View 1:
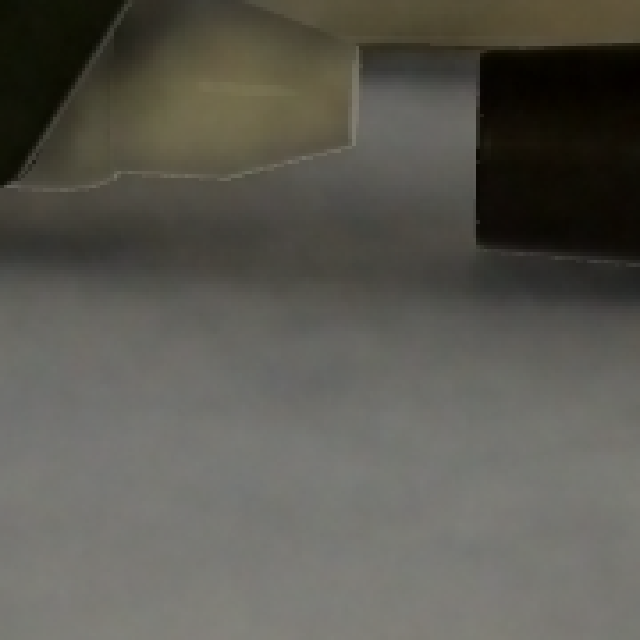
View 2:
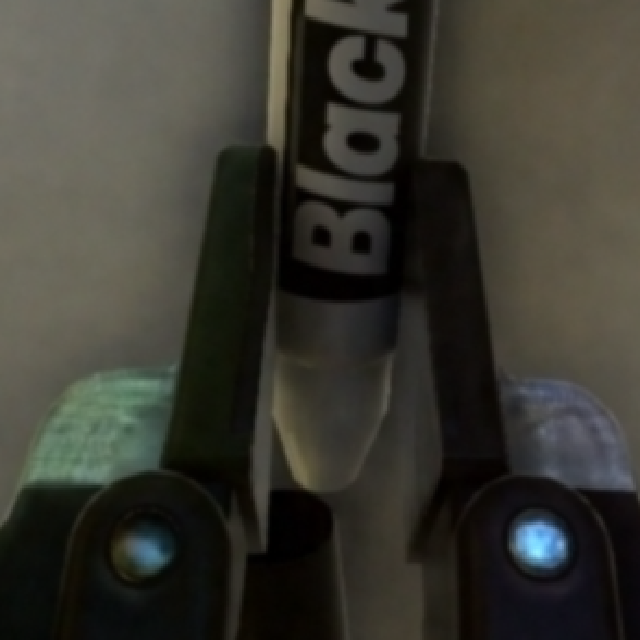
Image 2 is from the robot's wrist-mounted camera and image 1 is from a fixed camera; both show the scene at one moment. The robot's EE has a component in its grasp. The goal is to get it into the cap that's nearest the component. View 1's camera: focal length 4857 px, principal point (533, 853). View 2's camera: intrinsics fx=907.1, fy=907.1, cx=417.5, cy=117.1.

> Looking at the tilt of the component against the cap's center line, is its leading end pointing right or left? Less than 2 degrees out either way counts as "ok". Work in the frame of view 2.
Left
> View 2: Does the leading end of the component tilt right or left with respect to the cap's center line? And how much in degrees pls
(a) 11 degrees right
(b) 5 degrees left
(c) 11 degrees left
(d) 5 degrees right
b
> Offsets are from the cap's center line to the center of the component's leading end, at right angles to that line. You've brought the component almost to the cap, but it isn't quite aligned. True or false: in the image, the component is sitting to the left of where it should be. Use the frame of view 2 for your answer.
False
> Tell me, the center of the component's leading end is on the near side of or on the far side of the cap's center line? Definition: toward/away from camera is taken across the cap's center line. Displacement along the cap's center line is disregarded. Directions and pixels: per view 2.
Near side
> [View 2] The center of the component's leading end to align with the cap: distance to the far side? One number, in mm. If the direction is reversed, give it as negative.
3
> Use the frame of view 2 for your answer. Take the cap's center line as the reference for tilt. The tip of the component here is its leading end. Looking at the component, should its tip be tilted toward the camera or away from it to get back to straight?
toward
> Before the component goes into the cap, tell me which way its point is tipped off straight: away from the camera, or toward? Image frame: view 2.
Away
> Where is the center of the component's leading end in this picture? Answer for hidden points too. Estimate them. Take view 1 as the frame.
(355, 96)
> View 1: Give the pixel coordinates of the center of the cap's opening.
(478, 150)
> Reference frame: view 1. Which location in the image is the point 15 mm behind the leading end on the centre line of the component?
(167, 84)
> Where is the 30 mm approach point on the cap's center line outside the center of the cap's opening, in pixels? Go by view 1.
(94, 141)
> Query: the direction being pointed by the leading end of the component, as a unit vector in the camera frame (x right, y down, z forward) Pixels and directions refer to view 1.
[1.00, 0.07, -0.04]
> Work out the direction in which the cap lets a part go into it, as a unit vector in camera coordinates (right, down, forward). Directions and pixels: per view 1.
[1.00, 0.02, 0.03]
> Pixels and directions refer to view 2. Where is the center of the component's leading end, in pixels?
(324, 471)
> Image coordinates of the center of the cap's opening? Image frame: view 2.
(276, 525)
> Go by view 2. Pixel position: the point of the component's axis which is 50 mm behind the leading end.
(349, 86)
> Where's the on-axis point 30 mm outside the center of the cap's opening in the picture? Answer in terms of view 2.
(267, 315)
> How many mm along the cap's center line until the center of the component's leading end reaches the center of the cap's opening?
10 mm
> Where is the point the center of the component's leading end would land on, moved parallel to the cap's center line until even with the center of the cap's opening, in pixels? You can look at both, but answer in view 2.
(326, 538)
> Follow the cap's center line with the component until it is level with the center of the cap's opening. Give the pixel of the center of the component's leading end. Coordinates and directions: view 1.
(478, 98)
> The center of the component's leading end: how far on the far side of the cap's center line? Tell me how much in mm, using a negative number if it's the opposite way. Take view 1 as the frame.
6
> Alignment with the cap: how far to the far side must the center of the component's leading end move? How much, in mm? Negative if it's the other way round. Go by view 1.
-6
